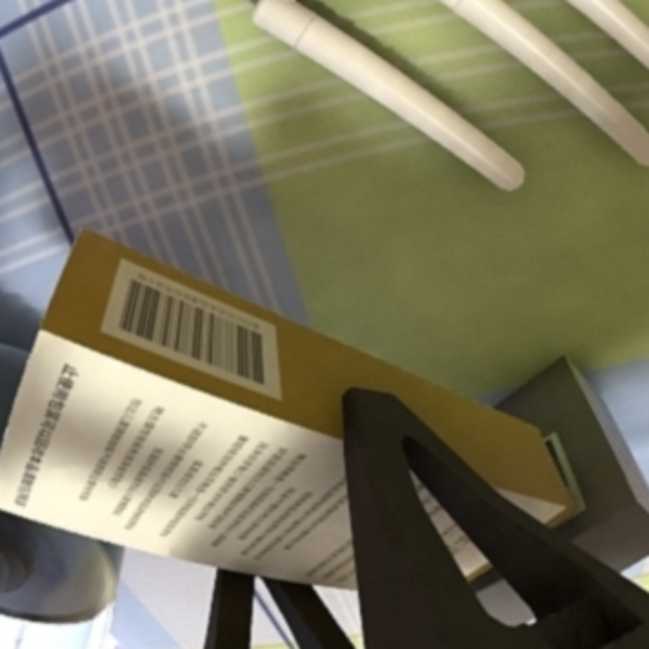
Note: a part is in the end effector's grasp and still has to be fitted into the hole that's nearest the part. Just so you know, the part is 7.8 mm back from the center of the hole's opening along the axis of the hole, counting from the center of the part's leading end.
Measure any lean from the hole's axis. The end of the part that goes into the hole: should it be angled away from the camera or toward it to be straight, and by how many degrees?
Toward the camera, 5°
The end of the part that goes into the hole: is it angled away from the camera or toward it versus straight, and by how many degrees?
Away from the camera, 5°
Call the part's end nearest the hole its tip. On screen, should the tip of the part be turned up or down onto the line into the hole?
down
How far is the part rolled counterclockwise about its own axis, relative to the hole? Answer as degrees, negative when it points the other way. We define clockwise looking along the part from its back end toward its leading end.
-1
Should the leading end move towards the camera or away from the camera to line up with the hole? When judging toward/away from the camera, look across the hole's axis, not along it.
Away
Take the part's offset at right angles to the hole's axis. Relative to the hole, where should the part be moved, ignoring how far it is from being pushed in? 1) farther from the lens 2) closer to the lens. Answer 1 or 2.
1
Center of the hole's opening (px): [490, 518]
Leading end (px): [488, 518]
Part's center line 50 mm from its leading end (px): [367, 488]
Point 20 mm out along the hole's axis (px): [455, 493]
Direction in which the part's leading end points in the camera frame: [0.78, 0.36, 0.51]
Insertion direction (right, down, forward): [0.70, 0.59, 0.42]
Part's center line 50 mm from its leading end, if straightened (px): [383, 445]
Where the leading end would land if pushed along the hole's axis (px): [501, 527]
